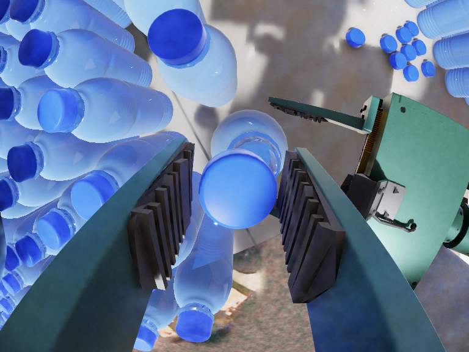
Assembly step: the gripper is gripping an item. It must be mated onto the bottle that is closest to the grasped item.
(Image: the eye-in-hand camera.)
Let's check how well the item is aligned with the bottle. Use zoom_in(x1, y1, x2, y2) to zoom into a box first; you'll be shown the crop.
zoom_in(170, 130, 320, 280)
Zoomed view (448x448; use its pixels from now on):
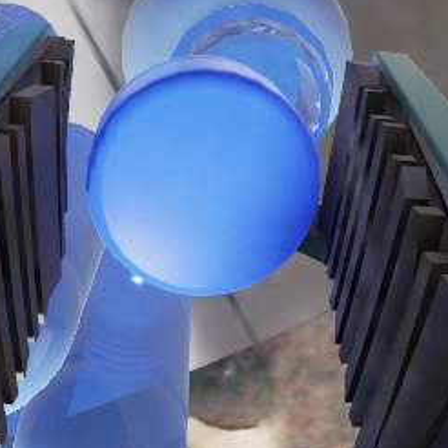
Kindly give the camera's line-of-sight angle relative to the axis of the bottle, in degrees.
13
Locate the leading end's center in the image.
[198, 162]
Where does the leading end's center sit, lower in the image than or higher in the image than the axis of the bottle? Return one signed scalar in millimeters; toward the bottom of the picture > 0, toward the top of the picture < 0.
4.0
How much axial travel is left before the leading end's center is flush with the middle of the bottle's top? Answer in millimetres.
Unclear from nearly end-on: probably 10 to 22 mm. A look from the side would help.
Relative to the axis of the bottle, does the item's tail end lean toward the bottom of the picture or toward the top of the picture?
Up
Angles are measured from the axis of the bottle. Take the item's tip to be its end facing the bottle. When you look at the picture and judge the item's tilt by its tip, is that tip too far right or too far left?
The tip is too far left.
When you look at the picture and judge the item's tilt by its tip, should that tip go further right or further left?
The tip should go further right.
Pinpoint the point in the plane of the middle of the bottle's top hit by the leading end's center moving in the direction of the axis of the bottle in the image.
[199, 131]
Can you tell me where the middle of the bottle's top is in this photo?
[257, 107]
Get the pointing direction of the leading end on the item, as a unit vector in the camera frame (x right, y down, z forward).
[-0.05, -0.21, 0.98]
